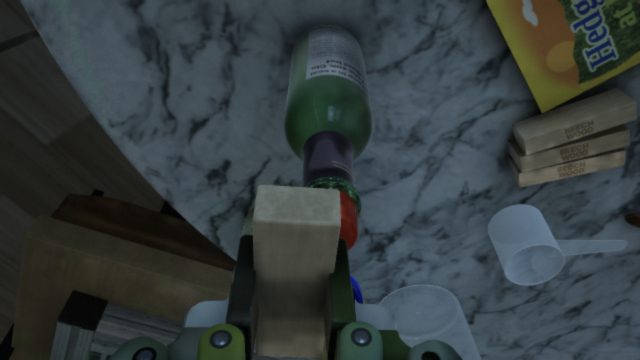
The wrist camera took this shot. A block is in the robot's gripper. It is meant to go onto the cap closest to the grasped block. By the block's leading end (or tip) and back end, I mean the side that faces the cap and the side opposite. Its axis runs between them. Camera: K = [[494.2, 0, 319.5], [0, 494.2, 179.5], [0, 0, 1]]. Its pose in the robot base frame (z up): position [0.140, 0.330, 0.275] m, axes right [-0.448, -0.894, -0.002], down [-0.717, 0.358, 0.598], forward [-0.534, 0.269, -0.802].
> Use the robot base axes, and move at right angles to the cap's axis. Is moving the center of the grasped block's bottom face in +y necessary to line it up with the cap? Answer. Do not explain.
no
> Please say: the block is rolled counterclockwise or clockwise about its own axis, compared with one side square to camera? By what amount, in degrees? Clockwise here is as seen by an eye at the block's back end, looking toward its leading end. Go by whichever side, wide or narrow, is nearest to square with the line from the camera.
clockwise, 1 degree
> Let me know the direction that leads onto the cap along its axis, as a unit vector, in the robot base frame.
[0.00, 0.00, -1.00]
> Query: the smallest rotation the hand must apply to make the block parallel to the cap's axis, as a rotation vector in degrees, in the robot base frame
[2, 5, 0]
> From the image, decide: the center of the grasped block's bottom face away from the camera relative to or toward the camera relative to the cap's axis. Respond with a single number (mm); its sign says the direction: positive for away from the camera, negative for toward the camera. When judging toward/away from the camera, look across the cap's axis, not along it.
-8
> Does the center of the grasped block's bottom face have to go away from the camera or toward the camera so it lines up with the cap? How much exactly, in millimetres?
away, 8 mm
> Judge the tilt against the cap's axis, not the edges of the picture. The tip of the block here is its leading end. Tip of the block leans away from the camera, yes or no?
No
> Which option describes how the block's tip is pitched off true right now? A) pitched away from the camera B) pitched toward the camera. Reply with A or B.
B
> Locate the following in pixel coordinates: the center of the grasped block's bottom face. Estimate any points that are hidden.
[294, 262]
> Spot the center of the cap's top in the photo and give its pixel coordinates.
[329, 236]
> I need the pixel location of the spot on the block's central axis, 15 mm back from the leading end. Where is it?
[293, 298]
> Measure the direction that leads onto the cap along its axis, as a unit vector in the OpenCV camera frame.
[0.00, -0.60, 0.80]
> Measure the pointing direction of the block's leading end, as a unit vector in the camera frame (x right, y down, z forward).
[-0.01, -0.67, 0.75]
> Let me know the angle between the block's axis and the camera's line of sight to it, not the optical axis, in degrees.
51 degrees
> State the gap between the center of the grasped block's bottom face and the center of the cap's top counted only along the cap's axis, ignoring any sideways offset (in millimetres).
22 mm
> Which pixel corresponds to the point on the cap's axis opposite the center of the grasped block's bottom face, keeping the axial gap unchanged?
[330, 278]
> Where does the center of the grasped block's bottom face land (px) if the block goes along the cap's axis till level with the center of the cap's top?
[297, 221]
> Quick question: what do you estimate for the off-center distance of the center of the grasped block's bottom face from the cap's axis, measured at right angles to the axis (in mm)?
15 mm
